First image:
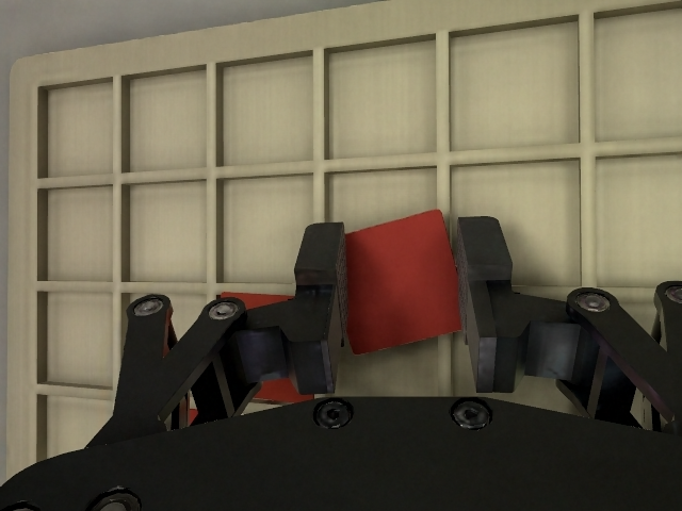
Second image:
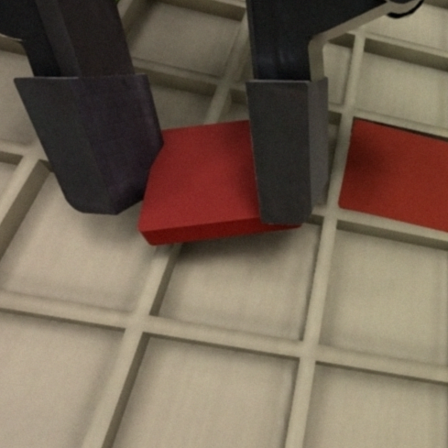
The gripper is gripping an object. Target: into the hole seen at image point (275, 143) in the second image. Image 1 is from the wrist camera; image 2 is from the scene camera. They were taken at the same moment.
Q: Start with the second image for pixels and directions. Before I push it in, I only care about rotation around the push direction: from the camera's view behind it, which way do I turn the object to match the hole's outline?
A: Clockwise

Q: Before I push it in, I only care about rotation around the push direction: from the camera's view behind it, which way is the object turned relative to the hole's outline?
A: Counterclockwise

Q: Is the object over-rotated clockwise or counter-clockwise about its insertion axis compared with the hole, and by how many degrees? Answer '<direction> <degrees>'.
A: counter-clockwise 13.9

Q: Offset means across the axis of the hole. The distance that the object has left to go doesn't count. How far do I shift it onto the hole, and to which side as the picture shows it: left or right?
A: 9.9 mm to the right

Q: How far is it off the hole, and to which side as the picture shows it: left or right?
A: 9.9 mm to the left

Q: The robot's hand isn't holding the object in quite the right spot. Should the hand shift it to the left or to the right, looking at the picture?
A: It should shift it to the right.

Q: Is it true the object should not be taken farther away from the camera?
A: No

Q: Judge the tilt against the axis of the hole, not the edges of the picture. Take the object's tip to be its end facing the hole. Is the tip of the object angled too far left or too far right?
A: Too far right

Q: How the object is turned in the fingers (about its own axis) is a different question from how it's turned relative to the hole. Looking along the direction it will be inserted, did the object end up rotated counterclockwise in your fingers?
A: Yes

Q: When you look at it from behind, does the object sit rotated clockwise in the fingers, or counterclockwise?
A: counterclockwise

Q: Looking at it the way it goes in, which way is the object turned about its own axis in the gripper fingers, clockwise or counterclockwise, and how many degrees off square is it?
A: 13.1° counterclockwise

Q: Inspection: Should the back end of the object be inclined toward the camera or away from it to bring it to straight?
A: The back end should be inclined 10.8° toward the camera.

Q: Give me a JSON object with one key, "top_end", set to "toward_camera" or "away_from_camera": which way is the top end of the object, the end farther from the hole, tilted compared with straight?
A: {"top_end": "away_from_camera"}
